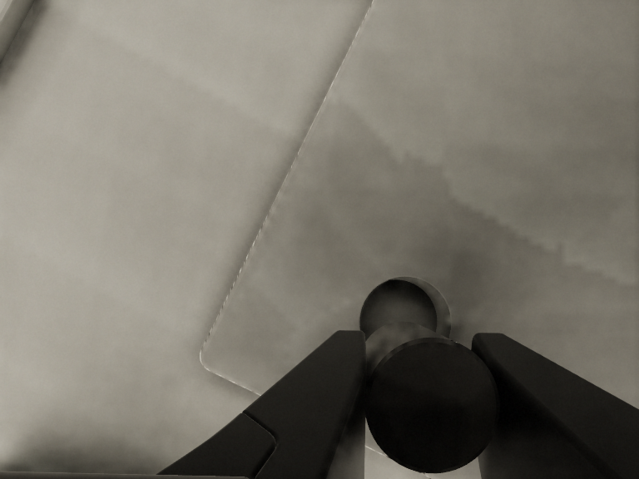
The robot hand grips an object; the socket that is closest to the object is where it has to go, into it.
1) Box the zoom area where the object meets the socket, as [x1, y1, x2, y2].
[240, 159, 560, 479]
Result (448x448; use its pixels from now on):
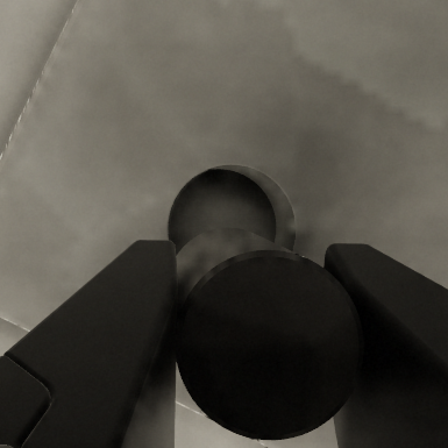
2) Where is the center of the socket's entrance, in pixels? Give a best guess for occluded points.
(232, 228)
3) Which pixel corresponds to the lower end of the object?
(228, 288)
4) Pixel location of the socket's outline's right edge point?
(295, 228)
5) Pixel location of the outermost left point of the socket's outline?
(168, 229)
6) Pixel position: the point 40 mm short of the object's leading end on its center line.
(259, 330)
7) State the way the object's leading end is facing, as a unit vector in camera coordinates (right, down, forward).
[0.04, 0.07, 1.00]
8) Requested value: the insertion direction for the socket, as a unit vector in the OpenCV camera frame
[-0.03, 0.09, 1.00]
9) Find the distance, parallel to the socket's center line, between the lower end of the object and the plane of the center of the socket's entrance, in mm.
Can't tell exactly from nearly end-on: probably 0 to 10 mm. A side view would settle it.
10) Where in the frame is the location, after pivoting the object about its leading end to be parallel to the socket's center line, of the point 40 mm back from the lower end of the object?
(287, 322)
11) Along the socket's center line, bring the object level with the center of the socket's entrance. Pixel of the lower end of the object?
(226, 288)
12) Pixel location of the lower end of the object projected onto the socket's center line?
(233, 229)
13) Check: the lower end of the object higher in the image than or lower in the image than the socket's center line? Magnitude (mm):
Lower, 8 mm
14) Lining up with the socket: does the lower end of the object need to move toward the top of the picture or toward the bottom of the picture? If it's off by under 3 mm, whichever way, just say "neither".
Up
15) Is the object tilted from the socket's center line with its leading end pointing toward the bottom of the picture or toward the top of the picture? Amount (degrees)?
Up, 1°
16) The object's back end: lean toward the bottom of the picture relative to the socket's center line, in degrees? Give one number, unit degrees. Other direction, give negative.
+1
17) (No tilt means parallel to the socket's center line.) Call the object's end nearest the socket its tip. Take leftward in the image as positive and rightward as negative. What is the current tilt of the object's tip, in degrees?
-4°
